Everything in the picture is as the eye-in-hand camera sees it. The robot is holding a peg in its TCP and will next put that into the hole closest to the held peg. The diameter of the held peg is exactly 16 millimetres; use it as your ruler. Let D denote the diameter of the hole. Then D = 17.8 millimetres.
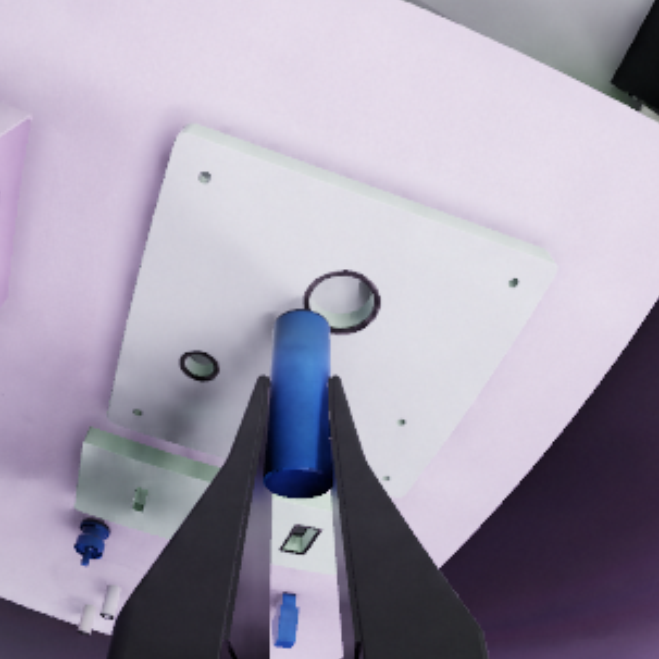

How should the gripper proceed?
Swing the peg's rear end 10° closer to the camera, pivoting on its leading end. Move the peg 11.3 mm right and 6.7 mm closer to the camera. Then push it straight in.
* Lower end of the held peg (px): (301, 327)
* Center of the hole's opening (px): (342, 303)
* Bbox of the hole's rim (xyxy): [309, 276, 374, 329]
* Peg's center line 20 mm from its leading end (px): (300, 383)
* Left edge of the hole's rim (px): (309, 303)
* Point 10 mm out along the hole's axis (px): (343, 324)
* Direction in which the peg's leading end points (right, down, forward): [-0.04, -0.55, 0.84]
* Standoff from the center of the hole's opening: 2.4 mm
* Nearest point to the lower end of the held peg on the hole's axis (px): (342, 308)
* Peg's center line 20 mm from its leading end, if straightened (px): (299, 373)
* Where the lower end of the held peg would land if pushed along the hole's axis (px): (301, 322)
